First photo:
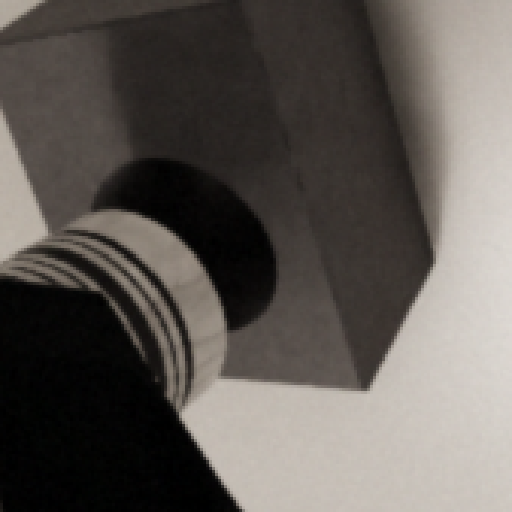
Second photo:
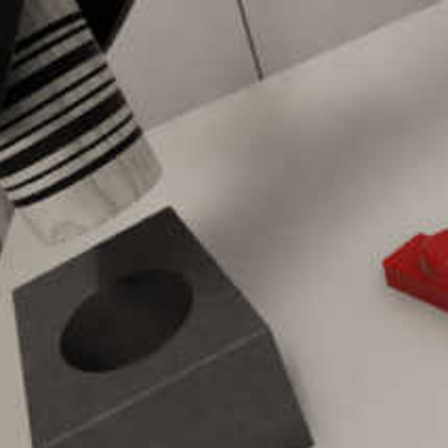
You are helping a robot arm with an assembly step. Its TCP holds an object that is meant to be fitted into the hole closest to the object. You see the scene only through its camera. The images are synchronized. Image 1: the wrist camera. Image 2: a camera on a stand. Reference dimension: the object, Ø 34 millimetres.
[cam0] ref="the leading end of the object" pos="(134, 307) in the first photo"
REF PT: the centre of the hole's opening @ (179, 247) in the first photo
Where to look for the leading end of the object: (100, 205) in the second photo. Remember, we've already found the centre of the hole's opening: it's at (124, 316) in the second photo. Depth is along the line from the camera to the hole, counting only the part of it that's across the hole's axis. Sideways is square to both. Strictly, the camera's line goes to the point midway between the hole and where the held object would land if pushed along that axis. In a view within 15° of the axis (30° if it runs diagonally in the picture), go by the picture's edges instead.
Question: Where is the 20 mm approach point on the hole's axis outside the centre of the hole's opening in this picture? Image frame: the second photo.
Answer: (89, 256)
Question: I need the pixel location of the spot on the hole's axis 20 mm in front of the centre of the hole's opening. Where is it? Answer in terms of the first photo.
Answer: (127, 307)
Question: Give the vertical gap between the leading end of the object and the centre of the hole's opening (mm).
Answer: 28 mm
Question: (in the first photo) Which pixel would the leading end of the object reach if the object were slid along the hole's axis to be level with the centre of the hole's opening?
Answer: (208, 222)
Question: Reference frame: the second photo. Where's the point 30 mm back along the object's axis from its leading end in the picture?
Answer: (28, 84)
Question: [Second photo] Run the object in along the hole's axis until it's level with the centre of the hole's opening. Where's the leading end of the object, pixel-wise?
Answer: (147, 292)
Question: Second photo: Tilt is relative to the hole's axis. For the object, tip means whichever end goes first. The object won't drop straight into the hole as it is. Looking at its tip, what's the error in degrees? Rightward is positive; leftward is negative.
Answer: +2°
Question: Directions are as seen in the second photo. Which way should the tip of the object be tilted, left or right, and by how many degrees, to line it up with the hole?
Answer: Left, 2 degrees
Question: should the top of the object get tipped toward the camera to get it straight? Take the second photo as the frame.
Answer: yes
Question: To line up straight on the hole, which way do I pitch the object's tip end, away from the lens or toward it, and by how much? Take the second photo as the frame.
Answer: Away from the lens, 11°
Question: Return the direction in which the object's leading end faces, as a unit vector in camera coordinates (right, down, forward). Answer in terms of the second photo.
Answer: [0.46, 0.77, 0.44]
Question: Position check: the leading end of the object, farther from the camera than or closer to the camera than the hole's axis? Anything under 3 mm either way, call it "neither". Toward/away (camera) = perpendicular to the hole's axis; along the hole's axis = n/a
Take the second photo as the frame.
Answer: farther
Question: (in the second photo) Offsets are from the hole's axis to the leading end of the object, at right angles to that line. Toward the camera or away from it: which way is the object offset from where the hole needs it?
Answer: Away
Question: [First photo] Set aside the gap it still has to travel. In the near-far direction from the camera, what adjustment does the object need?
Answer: Move it farther from the camera.
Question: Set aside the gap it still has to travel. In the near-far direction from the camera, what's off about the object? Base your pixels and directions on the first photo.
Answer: It's too near the camera.
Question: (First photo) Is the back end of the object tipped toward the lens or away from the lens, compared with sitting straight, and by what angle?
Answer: Toward the lens, 5°
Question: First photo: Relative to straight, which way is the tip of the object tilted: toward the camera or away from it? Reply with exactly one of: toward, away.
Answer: away
